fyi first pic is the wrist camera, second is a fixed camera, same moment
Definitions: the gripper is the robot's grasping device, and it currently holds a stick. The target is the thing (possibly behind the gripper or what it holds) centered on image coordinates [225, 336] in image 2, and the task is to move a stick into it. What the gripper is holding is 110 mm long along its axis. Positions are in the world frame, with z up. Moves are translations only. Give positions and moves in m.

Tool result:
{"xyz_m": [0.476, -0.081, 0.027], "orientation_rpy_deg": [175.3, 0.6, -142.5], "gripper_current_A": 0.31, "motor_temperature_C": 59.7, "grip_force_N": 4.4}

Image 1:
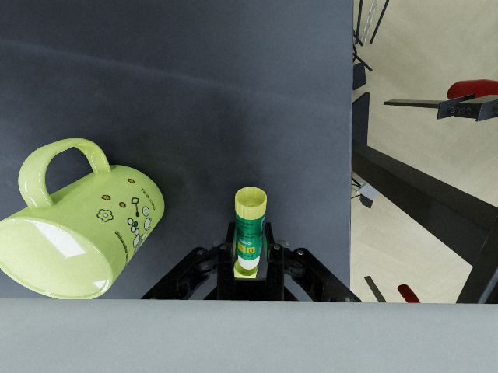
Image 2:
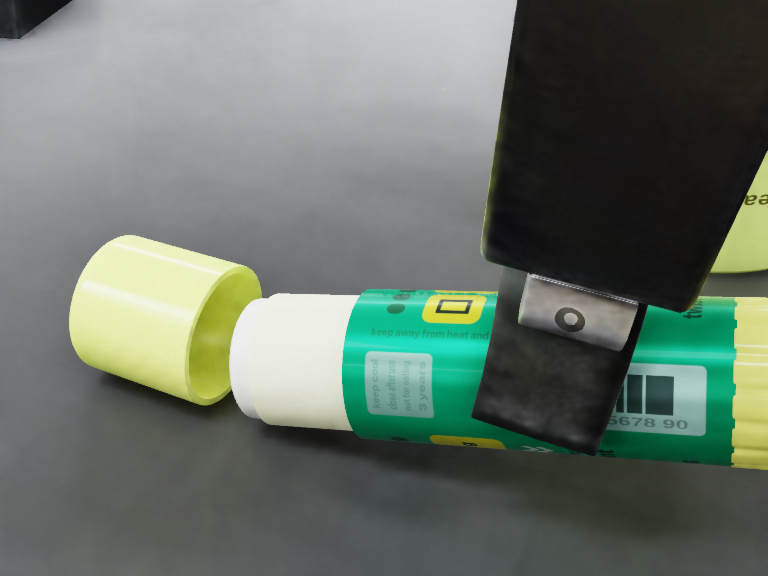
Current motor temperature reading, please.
59.7 C
